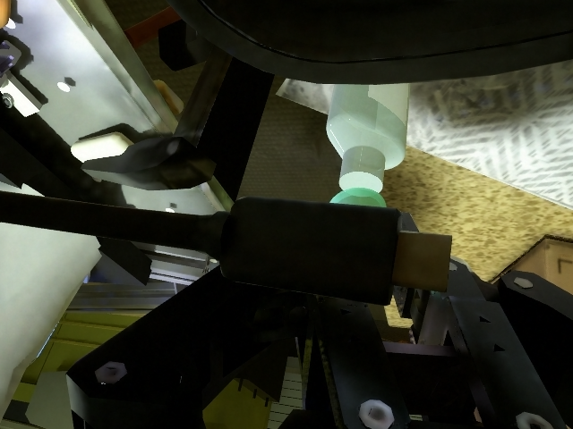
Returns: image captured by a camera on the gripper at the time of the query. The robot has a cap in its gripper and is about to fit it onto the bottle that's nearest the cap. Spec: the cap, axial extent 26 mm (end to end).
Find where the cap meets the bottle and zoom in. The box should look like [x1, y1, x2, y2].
[310, 140, 430, 260]
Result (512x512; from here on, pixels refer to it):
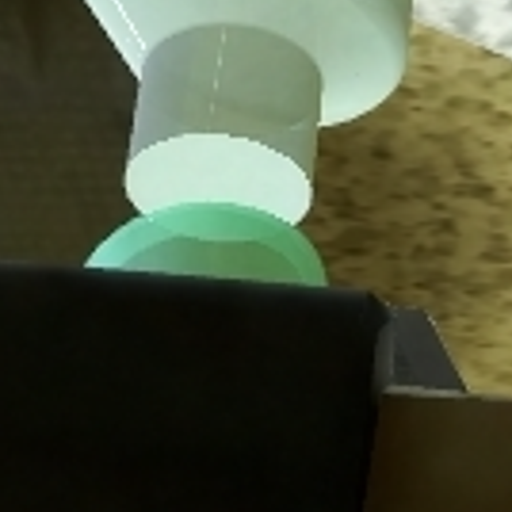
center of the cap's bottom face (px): (199, 294)
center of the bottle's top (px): (217, 190)
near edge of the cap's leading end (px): (206, 198)
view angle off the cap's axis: 43°
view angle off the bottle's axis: 55°
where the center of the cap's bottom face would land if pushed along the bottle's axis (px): (215, 177)
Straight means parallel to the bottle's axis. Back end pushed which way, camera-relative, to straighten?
Away from the camera.
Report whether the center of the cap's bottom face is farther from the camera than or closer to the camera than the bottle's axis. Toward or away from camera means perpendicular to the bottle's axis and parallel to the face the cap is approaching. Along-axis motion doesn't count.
closer
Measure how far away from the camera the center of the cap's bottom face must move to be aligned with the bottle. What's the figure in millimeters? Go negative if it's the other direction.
2
